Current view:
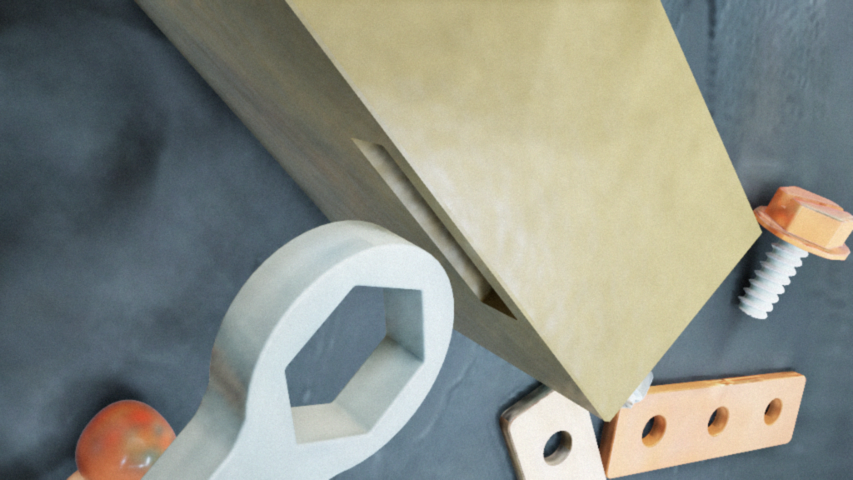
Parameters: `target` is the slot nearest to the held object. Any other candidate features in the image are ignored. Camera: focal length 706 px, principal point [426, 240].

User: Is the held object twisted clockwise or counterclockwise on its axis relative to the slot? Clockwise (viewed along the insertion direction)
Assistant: clockwise
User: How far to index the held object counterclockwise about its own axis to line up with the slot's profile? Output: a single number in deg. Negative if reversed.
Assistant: 18
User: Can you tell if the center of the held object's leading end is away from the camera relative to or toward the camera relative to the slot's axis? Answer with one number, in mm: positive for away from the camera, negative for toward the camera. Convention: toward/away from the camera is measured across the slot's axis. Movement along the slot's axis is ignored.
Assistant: 1
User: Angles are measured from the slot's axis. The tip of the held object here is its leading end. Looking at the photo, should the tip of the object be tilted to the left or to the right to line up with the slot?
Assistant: To the right.
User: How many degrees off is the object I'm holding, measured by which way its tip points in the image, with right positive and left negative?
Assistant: -5°
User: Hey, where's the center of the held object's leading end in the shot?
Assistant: [420, 253]
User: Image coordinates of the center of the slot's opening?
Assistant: [438, 233]
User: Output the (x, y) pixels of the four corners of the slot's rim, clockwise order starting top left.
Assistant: [350, 137], [382, 145], [518, 321], [481, 301]
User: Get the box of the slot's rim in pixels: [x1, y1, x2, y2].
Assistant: [350, 137, 518, 321]
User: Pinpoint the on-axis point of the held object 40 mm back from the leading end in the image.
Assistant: [244, 471]
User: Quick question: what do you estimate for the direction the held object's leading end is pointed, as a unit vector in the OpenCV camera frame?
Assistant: [0.61, -0.76, 0.22]
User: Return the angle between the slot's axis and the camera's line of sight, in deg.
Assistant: 76°
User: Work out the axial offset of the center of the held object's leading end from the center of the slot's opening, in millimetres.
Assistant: 4 mm
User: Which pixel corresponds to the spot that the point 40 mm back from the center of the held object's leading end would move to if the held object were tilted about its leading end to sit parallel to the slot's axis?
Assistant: [227, 456]
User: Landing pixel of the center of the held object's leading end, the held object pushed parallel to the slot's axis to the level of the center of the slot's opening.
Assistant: [437, 234]
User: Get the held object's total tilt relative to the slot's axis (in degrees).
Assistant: 5°
